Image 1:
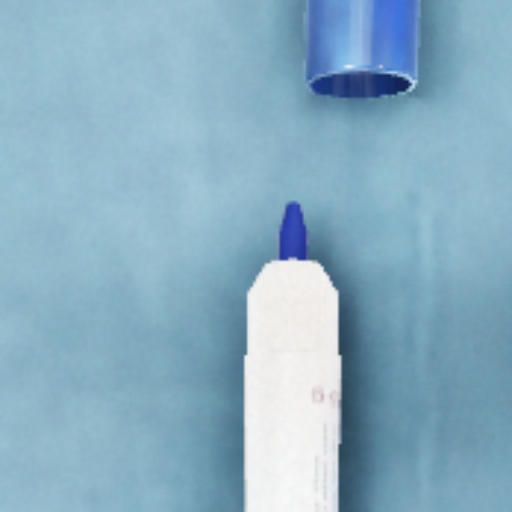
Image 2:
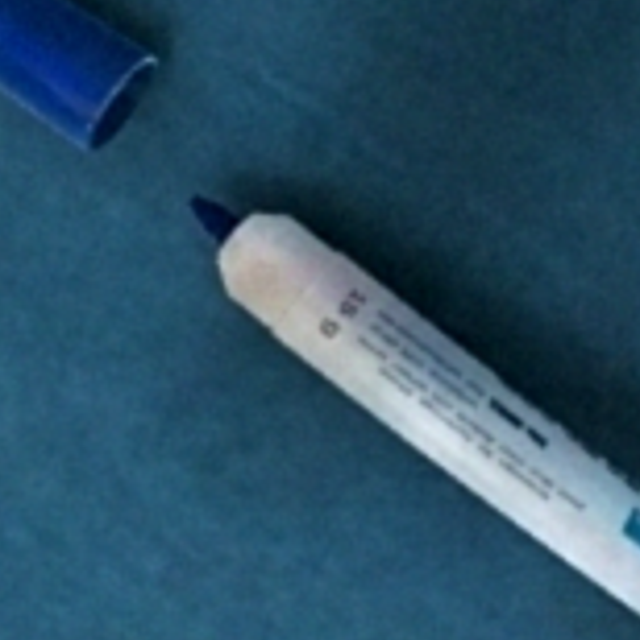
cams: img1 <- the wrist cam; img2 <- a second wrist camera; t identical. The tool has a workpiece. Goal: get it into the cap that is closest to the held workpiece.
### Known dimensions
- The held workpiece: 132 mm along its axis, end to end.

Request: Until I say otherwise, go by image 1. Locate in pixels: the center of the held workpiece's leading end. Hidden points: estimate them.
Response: (293, 204)
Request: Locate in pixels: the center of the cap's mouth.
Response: (360, 85)
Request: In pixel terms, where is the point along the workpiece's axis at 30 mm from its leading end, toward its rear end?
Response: (292, 426)
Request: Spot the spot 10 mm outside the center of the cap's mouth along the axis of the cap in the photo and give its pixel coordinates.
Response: (358, 171)
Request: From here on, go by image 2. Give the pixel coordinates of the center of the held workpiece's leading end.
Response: (192, 200)
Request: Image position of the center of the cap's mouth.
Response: (122, 105)
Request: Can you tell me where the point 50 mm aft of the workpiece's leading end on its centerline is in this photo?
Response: (481, 430)
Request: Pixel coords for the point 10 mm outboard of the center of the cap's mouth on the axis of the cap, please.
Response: (184, 146)
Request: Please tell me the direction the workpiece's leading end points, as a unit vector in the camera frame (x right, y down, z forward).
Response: [-0.78, -0.62, -0.08]
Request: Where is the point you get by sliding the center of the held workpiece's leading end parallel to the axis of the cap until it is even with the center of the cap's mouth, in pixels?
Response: (111, 146)
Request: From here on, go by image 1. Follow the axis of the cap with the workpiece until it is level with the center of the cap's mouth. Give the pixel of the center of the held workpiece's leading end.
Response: (293, 89)
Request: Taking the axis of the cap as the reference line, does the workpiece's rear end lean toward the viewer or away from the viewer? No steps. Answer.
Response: toward
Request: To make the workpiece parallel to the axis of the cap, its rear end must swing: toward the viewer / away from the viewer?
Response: away
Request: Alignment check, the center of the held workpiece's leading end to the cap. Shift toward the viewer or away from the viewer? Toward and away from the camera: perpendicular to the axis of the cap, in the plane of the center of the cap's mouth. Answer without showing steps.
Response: toward
